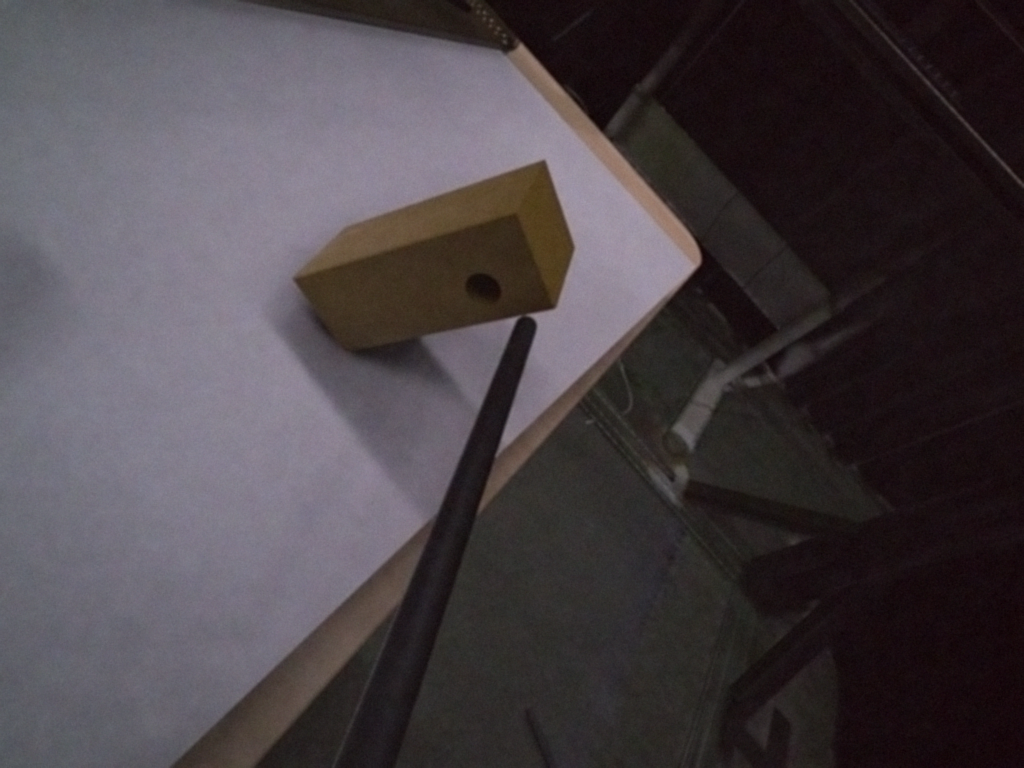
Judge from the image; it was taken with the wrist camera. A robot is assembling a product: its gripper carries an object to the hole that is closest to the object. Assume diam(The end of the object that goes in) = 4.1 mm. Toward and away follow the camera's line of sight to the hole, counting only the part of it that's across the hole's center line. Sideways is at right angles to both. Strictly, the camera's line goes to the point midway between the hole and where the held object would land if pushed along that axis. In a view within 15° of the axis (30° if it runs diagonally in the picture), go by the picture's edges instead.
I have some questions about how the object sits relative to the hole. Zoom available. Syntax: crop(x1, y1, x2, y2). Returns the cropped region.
crop(440, 280, 650, 490)
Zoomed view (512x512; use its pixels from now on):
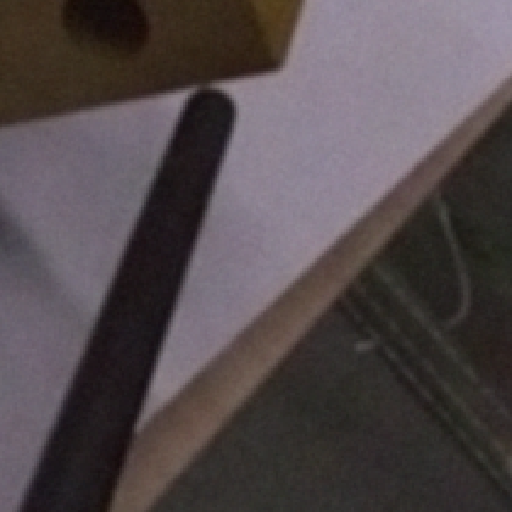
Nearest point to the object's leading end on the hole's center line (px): [99, 35]
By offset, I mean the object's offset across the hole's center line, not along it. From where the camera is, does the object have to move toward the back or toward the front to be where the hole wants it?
front
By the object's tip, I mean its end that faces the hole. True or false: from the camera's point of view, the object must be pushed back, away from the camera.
False
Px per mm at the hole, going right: 14.1
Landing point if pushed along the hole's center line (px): [218, 90]
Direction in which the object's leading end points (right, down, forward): [0.23, -0.65, 0.72]
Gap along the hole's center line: 2 mm
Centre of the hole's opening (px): [105, 23]
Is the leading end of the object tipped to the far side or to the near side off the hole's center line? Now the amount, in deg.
Far side, 1°
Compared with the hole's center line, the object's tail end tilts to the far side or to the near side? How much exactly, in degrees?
Near side, 1°
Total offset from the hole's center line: 9 mm
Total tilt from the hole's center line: 1°
